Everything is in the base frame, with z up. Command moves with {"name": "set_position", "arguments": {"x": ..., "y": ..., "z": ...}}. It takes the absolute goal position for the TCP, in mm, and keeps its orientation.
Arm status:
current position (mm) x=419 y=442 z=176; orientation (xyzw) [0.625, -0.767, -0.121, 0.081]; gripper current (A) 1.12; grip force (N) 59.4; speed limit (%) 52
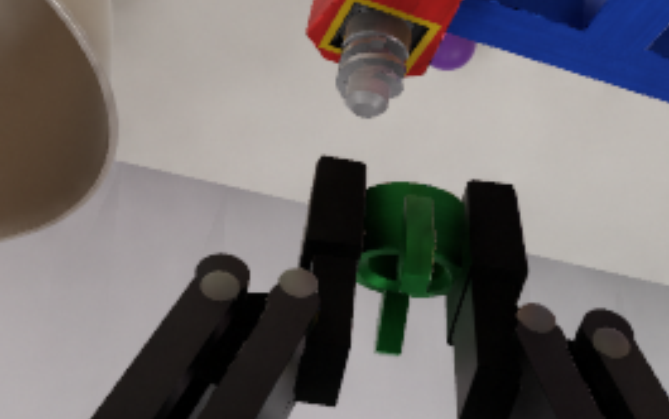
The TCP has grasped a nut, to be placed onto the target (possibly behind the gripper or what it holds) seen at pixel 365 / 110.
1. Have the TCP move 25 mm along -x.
{"name": "set_position", "arguments": {"x": 394, "y": 442, "z": 176}}
